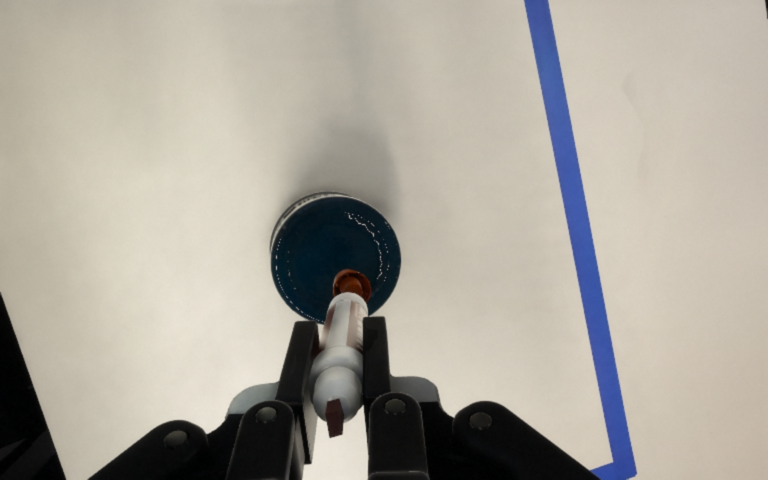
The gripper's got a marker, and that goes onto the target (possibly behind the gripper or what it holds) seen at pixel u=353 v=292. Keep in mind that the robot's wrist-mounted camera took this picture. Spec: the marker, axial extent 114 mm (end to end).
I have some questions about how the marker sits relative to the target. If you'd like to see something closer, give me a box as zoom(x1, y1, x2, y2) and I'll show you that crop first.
zoom(300, 260, 400, 360)
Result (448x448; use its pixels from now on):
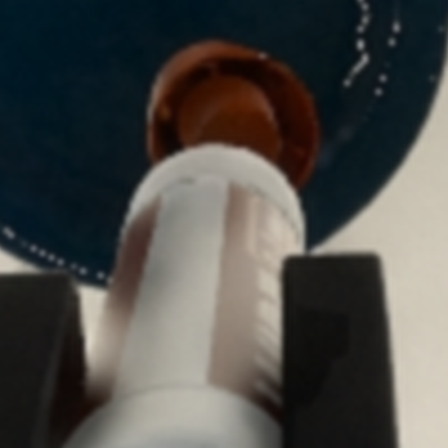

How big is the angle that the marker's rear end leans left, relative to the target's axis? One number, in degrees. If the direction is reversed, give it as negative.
+8

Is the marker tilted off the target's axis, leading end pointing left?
No

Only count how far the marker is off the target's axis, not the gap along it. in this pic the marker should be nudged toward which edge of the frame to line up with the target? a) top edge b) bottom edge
a

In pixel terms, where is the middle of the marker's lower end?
(215, 231)

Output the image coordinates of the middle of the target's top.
(240, 146)

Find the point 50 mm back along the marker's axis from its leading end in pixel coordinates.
(197, 374)

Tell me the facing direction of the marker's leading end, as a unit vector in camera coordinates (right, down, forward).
[-0.04, -0.08, 1.00]

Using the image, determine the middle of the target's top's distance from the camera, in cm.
23.5 cm

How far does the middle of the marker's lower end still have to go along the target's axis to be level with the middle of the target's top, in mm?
Hard to tell when looking along the axis: about 6 to 30 mm. A look from the side would help.

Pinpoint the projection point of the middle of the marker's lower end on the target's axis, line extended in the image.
(252, 166)

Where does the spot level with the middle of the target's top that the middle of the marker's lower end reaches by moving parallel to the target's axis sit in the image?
(204, 208)
